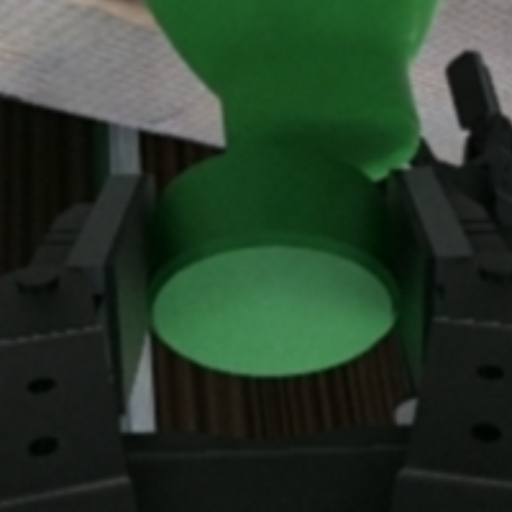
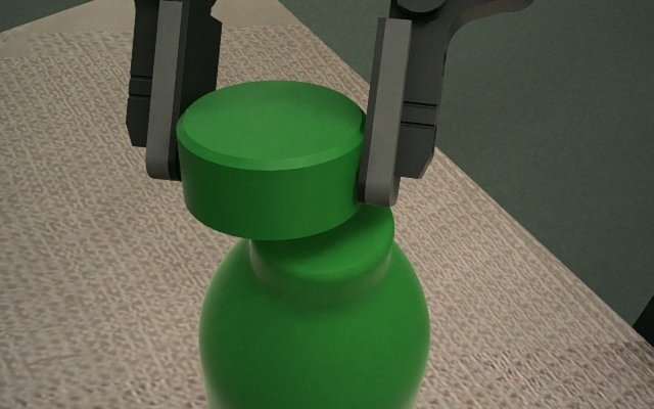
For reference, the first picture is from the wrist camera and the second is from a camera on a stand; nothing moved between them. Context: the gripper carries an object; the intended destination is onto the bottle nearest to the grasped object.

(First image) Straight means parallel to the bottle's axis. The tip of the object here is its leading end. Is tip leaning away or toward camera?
away
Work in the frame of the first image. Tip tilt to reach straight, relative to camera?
17° toward the camera.
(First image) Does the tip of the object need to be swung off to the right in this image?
No.
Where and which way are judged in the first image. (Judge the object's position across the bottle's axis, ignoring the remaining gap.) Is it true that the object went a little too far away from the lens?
Yes
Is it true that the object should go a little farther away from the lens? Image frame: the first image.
No
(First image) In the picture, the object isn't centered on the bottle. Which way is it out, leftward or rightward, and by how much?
Leftward, 10.6 mm
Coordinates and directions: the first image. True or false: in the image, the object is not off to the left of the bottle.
False
